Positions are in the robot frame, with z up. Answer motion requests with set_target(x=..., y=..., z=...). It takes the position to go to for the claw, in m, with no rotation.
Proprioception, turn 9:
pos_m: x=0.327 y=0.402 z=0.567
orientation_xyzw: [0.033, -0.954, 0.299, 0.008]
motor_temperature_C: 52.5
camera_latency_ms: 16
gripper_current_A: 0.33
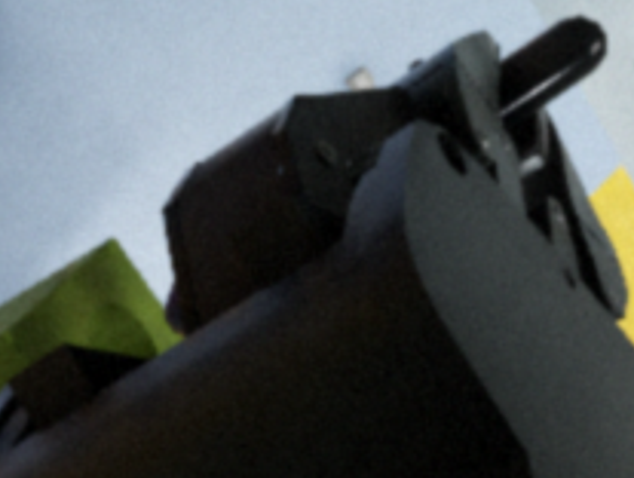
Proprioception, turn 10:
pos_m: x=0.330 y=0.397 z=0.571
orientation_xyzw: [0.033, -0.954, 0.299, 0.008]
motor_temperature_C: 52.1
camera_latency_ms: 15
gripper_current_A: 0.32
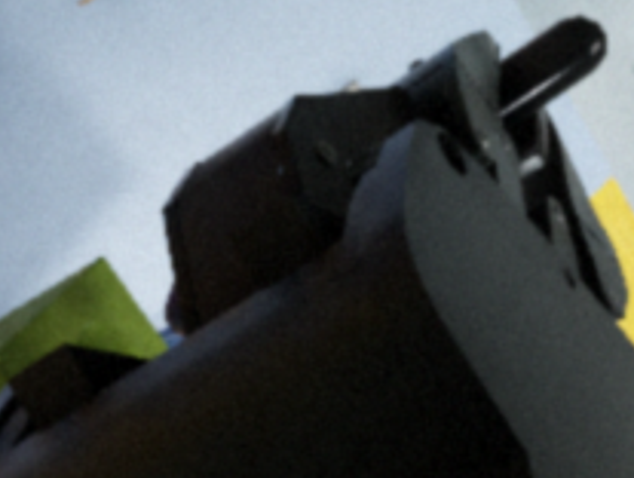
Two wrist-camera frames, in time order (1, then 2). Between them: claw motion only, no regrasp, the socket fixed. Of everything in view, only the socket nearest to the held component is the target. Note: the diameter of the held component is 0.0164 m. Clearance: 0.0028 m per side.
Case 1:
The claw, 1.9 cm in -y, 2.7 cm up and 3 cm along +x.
set_target(x=0.360, y=0.378, z=0.598)

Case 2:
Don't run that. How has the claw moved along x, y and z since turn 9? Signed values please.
x=0.003 y=-0.005 z=0.004
